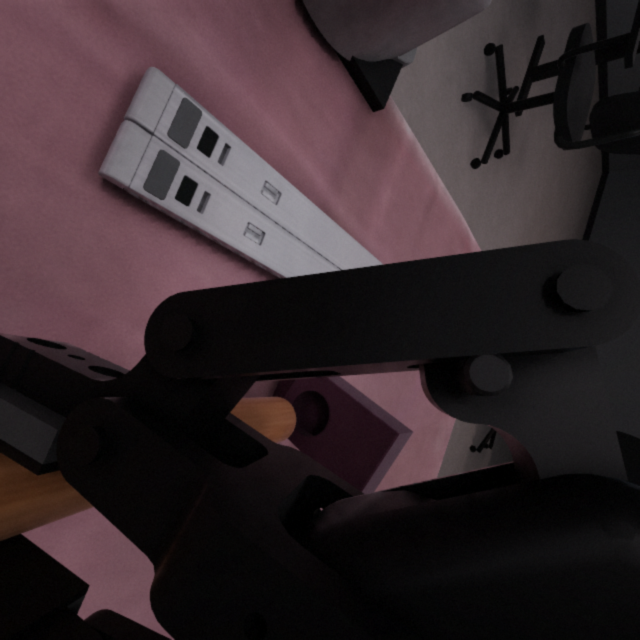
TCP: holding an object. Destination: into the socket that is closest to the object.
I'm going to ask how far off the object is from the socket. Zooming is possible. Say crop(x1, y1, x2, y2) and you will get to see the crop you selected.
crop(230, 340, 360, 470)
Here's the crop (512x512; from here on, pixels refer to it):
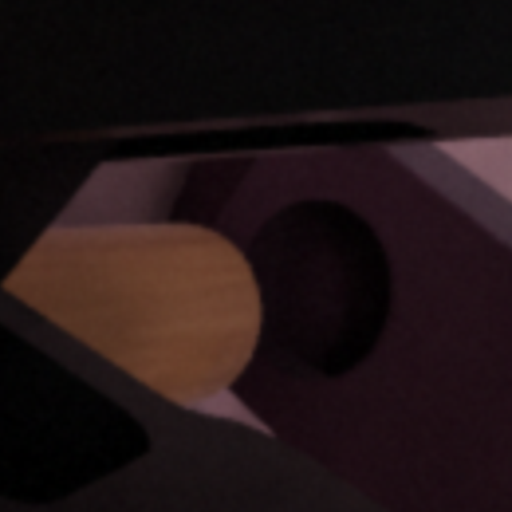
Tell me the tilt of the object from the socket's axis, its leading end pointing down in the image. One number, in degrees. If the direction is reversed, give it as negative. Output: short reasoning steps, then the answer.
Leading end at [183, 311]
30 mm back along its center line: [96, 325]
If it were straight, that would be at [58, 311]
The difference has a component of 12.5 px down in the image
At about 7.67 px/mm, that's 12.5 / 7.67 = 1.6 mm
Its tail end leans asin(1.6 / 30) = 3° that way, so its leading end points up in the image
So: -3
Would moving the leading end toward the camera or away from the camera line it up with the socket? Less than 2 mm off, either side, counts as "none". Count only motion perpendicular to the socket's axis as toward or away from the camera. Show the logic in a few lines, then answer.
Leading end at [183, 311], socket at [312, 288]
Gap along the axis ≈ 15.8 mm
Pushed straight in, it lands at [237, 311]
Its miss has a component of 74.6 px away from the camera
Scale that way ≈ 5.2 px/mm
Offset = 74.6 / 5.2 = 14.3 mm
So: Toward
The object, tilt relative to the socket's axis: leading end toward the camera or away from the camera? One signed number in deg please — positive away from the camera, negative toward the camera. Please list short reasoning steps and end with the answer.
If it were straight, the object would be seen about 35° from end-on
It's seen about 23° from end-on
Its tail end leans 35 - 23 = 12° toward the camera, so its leading end points away from the camera
So: +12
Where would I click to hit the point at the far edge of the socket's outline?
[238, 287]
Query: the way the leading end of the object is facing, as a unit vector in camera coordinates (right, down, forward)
[0.27, 0.22, 0.94]
